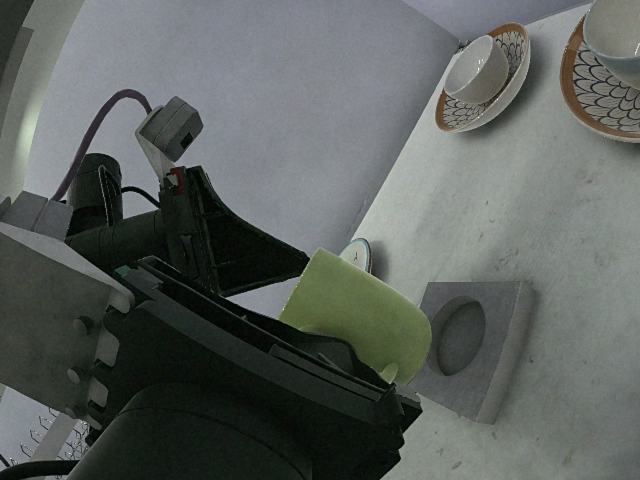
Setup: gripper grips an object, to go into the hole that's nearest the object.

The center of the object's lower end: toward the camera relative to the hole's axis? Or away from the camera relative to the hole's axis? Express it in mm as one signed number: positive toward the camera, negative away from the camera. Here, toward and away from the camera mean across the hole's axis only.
11
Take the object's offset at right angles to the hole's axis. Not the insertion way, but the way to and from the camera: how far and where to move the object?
11 mm farther from the camera
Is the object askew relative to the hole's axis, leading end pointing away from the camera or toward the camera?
toward
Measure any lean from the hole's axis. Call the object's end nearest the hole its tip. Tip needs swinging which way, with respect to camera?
Away from the camera.
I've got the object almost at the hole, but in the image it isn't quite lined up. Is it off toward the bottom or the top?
bottom
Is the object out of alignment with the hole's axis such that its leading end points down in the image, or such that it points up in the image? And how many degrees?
down, 5°
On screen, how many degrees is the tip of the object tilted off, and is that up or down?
5°, down
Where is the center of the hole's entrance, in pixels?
(452, 335)
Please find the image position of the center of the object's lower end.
(411, 357)
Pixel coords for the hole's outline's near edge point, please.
(481, 343)
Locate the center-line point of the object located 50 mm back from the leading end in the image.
(354, 329)
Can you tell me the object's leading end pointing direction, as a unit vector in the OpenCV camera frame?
[0.88, 0.48, -0.05]
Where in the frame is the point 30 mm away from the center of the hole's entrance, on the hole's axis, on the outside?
(428, 324)
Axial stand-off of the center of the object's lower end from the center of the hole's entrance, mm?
42 mm
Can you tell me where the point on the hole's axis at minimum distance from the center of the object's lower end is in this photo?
(417, 320)
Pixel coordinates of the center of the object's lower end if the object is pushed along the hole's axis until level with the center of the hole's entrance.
(448, 369)
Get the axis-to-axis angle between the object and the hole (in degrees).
15°
